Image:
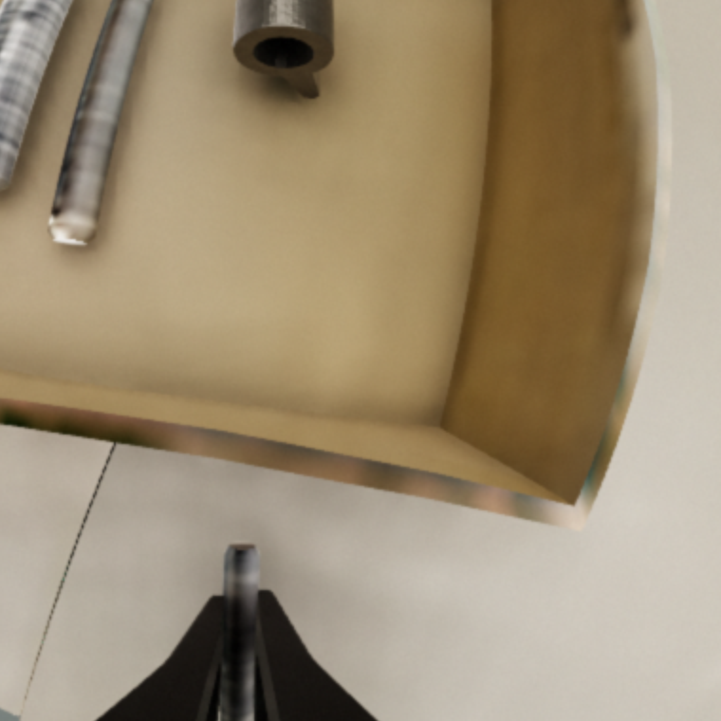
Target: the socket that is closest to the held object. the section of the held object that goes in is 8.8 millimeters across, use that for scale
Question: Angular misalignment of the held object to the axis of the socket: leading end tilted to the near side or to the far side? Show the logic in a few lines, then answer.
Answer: If it were straight, the held object would be seen about 114° from end-on
It's seen about 110° from end-on
Its tail end leans 114 - 110 = 4° to the near side, so its leading end points to the far side
So: far side

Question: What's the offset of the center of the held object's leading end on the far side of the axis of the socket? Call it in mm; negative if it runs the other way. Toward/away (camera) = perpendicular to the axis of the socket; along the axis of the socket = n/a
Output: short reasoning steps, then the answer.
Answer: Leading end at [242, 545], socket at [283, 53]
Gap along the axis ≈ 114.6 mm
Pushed straight in, it lands at [261, 51]
Its miss has a component of 0.6 px to the near side
Scale that way ≈ 2.23 px/mm
Offset = 0.6 / 2.23 = 0.3 mm
So: -0.3

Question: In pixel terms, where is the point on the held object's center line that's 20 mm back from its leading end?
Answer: [239, 622]

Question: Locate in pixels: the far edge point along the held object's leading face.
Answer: [242, 539]
